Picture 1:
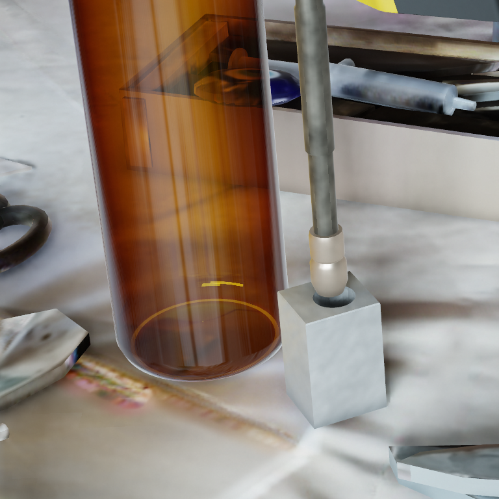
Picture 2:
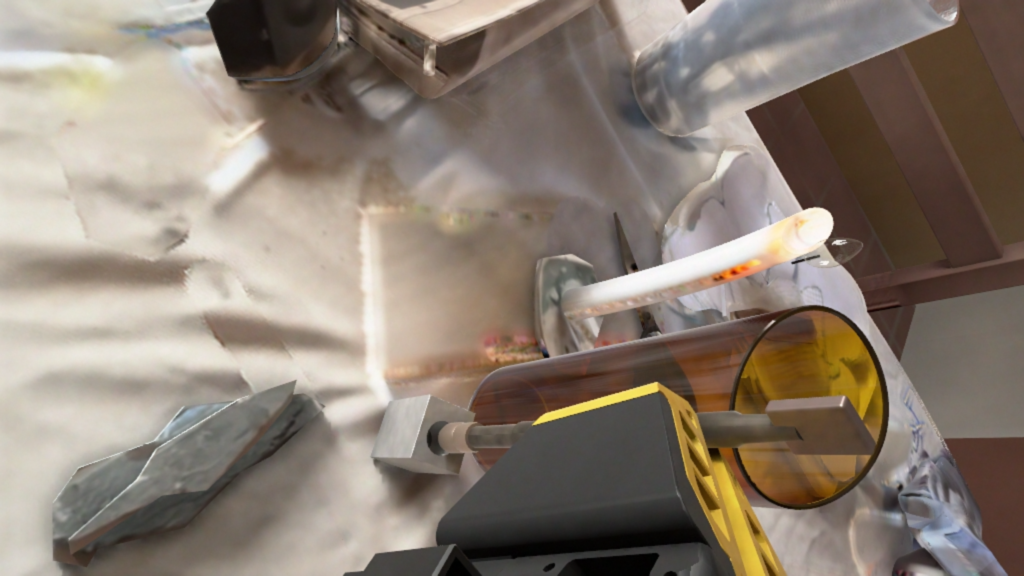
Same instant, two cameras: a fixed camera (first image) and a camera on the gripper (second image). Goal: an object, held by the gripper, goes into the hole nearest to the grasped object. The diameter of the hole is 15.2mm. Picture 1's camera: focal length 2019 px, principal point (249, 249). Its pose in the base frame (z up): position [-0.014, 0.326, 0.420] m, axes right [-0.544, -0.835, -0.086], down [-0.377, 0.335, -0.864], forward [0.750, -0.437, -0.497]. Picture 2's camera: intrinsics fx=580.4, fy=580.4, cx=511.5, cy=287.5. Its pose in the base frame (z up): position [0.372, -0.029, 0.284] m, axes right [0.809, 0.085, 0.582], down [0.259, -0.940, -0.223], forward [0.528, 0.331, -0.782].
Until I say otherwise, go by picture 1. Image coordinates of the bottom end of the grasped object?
(330, 292)
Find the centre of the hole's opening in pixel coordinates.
(334, 296)
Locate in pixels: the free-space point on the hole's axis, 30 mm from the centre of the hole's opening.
(328, 223)
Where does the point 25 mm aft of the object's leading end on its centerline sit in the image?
(325, 231)
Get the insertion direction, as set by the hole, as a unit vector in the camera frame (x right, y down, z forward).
[0.09, 0.86, 0.50]
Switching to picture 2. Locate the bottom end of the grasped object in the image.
(446, 438)
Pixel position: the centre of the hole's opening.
(441, 438)
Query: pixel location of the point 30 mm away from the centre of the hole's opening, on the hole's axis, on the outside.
(477, 436)
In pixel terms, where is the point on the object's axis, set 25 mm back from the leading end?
(476, 437)
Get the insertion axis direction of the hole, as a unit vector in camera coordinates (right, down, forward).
[-0.58, 0.22, 0.78]
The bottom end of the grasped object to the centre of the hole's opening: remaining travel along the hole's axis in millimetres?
0.9 mm
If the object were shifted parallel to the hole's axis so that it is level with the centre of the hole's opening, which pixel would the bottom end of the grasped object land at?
(445, 438)
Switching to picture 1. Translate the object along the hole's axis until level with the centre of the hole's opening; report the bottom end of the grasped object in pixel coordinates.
(330, 294)
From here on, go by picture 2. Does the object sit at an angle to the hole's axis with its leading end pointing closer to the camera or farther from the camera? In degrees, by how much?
0°
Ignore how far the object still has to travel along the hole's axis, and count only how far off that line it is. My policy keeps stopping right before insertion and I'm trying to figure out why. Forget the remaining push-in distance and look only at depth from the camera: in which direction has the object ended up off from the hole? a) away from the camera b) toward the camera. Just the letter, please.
a
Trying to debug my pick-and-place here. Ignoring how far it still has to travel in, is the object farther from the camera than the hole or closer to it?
Farther
